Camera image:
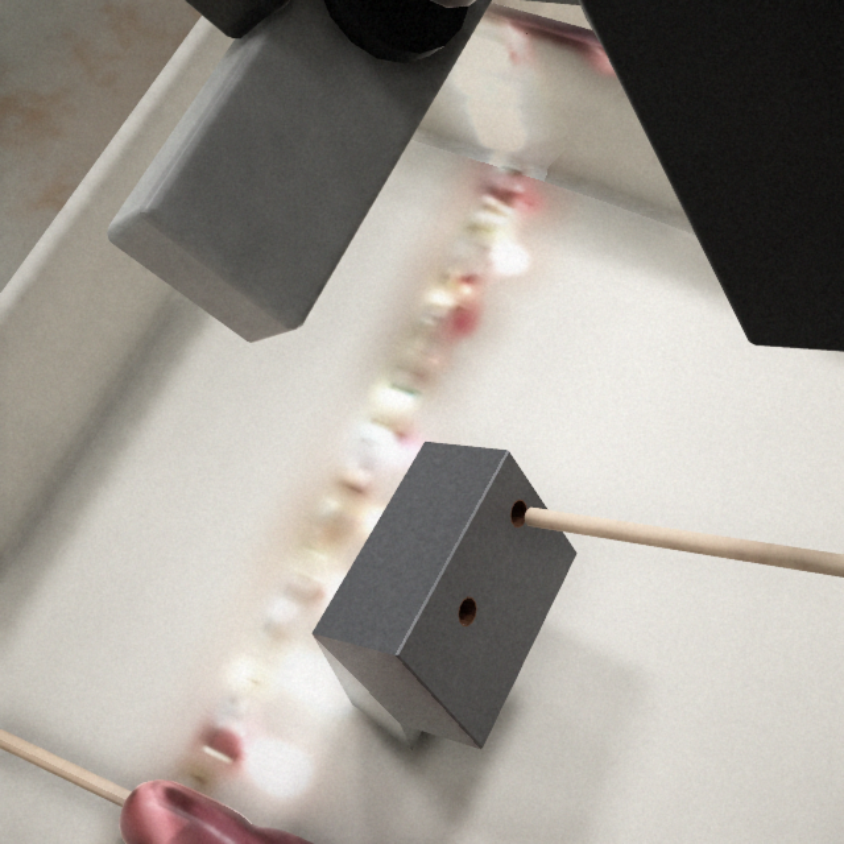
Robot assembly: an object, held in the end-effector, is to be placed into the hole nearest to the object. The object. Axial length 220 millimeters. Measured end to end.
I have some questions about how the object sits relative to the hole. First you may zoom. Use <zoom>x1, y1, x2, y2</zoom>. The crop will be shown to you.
<zoom>480, 410, 640, 570</zoom>
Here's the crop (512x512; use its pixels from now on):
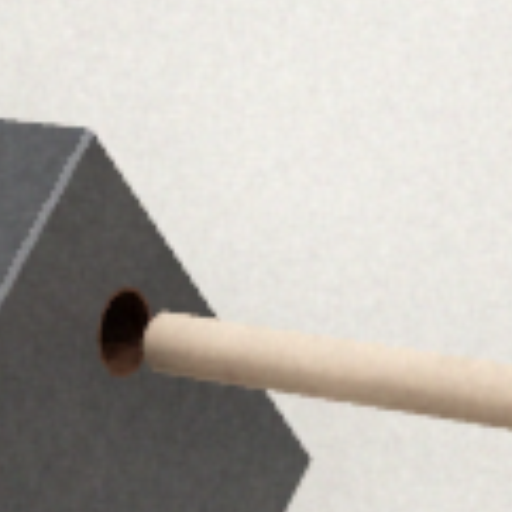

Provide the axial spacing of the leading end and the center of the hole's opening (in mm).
1

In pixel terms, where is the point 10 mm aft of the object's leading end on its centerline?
(282, 361)

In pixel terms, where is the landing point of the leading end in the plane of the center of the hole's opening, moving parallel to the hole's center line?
(142, 339)

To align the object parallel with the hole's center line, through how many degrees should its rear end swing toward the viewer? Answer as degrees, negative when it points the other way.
+1

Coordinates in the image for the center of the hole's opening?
(124, 331)

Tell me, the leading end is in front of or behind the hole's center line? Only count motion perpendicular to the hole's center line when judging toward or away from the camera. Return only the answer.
Behind

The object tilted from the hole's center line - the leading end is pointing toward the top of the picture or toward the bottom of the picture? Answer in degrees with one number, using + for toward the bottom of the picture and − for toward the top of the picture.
-1

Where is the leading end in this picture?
(156, 341)
